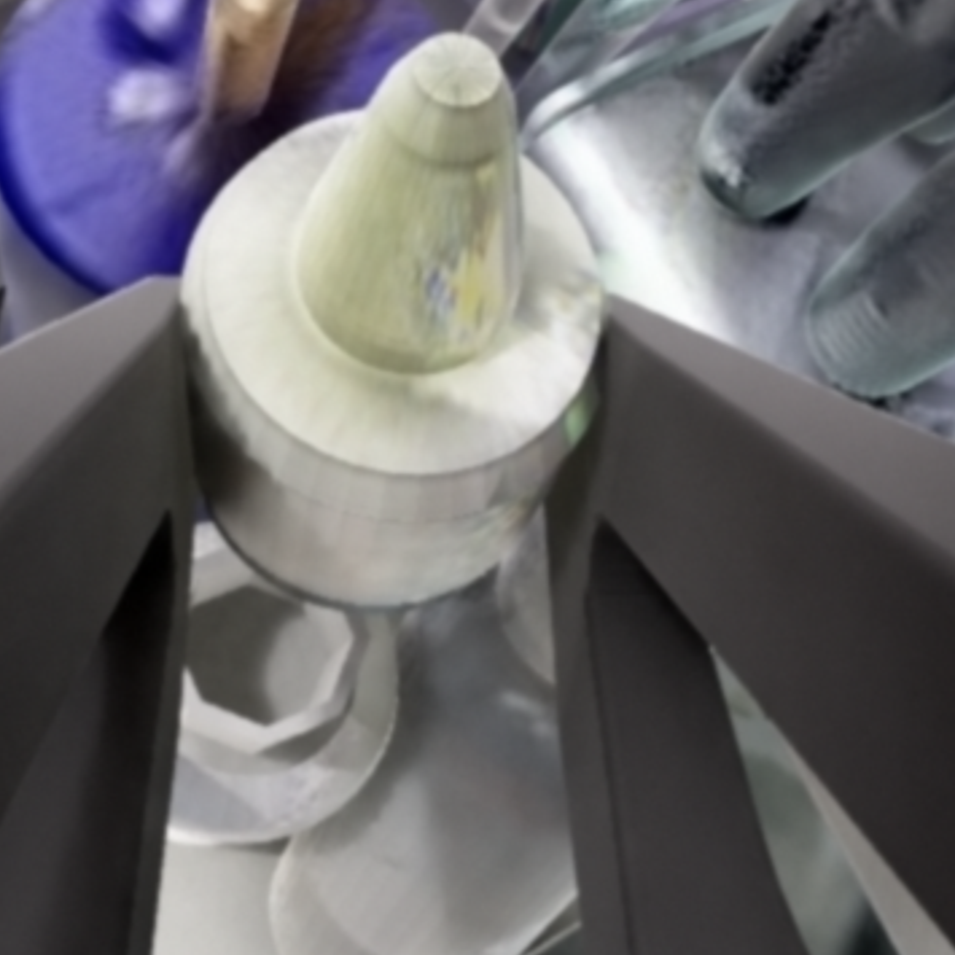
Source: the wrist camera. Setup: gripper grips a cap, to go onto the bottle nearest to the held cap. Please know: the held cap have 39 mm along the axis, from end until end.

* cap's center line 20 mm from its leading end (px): (392, 293)
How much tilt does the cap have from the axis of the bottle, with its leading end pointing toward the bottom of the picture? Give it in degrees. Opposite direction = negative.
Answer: 6.7
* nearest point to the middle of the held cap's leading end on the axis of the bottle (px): (308, 569)
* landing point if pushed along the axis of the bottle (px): (305, 544)
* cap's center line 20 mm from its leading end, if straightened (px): (426, 337)
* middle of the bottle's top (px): (263, 637)
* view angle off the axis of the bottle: 8.7°
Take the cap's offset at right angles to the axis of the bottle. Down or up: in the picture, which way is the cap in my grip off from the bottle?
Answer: up
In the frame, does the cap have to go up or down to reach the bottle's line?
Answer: It has to go down in the frame.
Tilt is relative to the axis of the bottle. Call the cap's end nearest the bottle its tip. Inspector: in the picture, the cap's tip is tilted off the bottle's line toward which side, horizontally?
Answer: Right
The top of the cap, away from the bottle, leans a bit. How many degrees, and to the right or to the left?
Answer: 4.8° to the left
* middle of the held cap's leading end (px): (364, 443)
